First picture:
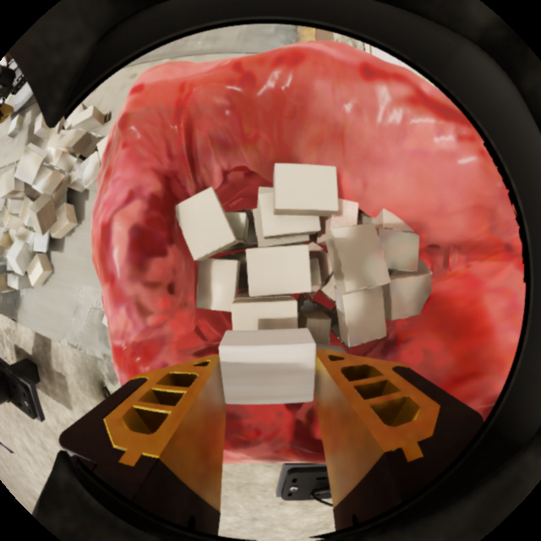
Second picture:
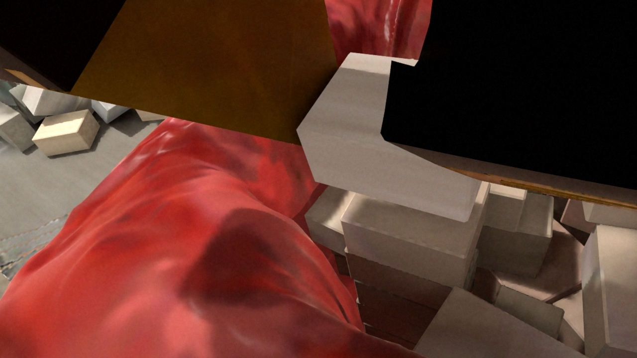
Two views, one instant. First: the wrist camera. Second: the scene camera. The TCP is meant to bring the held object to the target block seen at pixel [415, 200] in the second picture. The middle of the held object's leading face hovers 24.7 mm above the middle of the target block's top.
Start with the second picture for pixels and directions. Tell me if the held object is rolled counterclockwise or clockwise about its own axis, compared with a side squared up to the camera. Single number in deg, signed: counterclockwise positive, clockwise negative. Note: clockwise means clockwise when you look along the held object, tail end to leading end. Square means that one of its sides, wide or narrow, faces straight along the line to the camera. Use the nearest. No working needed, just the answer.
-24
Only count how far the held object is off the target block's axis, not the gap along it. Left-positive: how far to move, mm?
-2 mm
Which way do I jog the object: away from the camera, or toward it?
away
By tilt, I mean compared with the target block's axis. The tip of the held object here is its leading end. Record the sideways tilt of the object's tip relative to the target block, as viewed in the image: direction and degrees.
Right, 2°
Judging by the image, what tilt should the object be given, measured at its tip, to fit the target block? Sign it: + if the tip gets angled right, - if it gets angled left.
-2°
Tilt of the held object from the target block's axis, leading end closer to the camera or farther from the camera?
Farther
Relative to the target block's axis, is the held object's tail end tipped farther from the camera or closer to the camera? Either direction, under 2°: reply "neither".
Closer
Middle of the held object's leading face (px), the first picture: (267, 357)
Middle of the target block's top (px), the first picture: (265, 326)
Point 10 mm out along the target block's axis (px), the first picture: (265, 332)
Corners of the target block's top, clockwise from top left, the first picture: (230, 303), (297, 300), (298, 348), (233, 351)
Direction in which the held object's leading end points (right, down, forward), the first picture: [-0.02, -0.10, 0.99]
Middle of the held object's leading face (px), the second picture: (405, 156)
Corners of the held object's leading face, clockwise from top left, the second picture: (360, 106), (500, 130), (467, 224), (313, 182)
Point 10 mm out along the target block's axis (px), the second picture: (414, 176)
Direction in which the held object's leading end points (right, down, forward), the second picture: [0.22, 0.62, 0.75]
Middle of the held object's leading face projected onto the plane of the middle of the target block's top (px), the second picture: (408, 221)
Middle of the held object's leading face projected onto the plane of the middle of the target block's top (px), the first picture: (267, 339)
